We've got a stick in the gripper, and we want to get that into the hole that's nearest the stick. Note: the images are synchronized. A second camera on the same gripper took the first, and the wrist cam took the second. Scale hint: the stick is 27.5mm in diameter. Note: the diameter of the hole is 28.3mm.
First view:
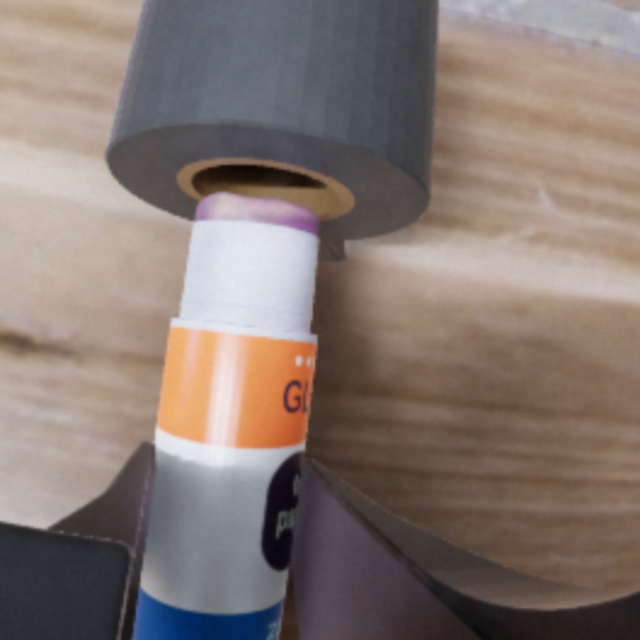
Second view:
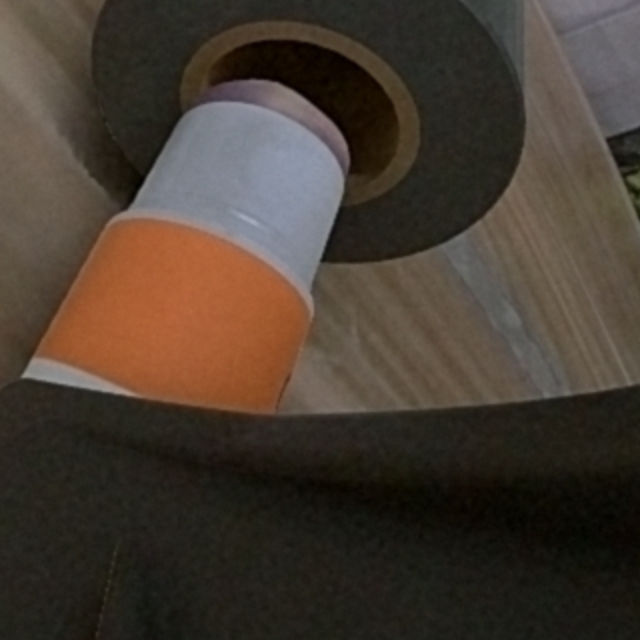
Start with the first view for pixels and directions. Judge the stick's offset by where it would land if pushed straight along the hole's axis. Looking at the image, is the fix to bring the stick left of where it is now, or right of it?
The fix is to bring it right.
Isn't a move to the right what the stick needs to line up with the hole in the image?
Yes
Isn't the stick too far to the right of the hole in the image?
No
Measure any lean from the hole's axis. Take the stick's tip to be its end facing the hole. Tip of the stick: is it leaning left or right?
Left.
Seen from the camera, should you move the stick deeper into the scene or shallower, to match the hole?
Shallower
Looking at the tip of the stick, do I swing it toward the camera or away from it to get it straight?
Away
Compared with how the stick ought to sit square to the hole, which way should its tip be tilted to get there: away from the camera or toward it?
Away from the camera
